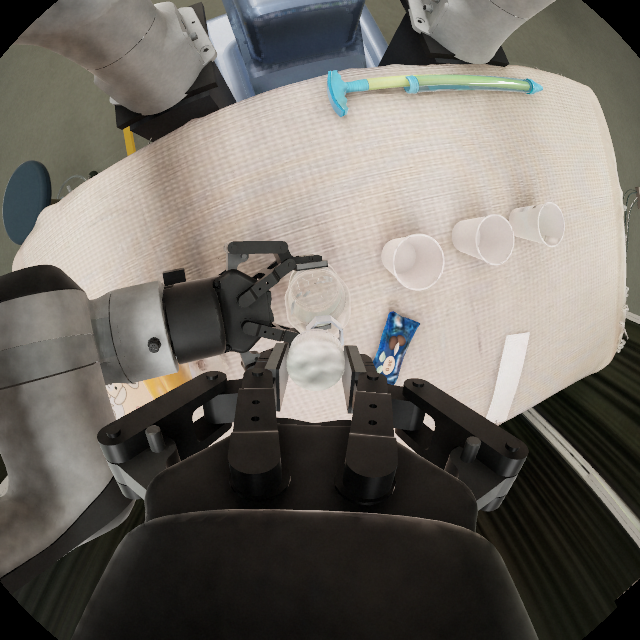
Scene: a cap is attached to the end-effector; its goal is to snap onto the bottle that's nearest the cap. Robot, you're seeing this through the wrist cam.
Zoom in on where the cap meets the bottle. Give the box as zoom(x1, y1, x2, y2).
zoom(260, 300, 360, 400)
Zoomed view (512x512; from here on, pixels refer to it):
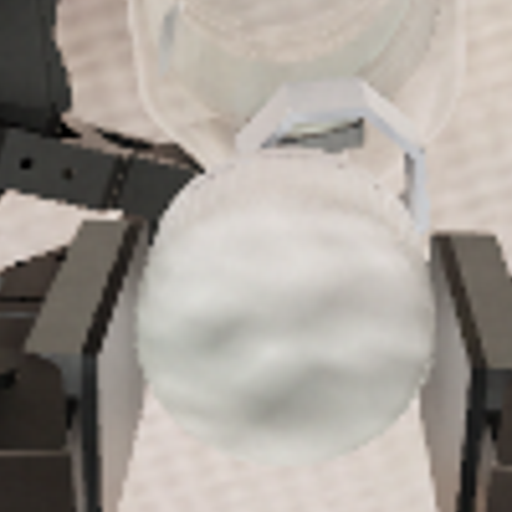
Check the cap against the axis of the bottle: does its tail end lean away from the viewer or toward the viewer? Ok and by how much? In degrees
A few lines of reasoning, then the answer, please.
If it were straight, the cap would be seen about 25° from end-on
It's seen about 23° from end-on
Its tail end leans 25 - 23 = 2° toward the viewer, so its leading end points away from the viewer
Answer: toward, 2°
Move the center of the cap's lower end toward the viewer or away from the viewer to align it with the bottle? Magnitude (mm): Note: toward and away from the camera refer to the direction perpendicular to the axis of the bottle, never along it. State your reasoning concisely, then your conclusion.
Leading end at (287, 277), bottle at (334, 198)
Gap along the axis ≈ 25.5 mm
Pushed straight on, it lands at (278, 195)
Its miss has a component of 10.8 px toward the viewer
Scale that way ≈ 7.16 px/mm
Offset = 10.8 / 7.16 = 1.5 mm
Answer: away, 1.5 mm
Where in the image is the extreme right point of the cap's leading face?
(424, 259)
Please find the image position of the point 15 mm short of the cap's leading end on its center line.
(285, 333)
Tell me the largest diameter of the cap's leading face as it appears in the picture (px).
276 px
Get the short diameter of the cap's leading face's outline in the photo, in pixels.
252 px
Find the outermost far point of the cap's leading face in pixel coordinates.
(306, 399)
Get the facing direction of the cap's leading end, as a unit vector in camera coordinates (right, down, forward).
[0.00, -0.27, 0.96]
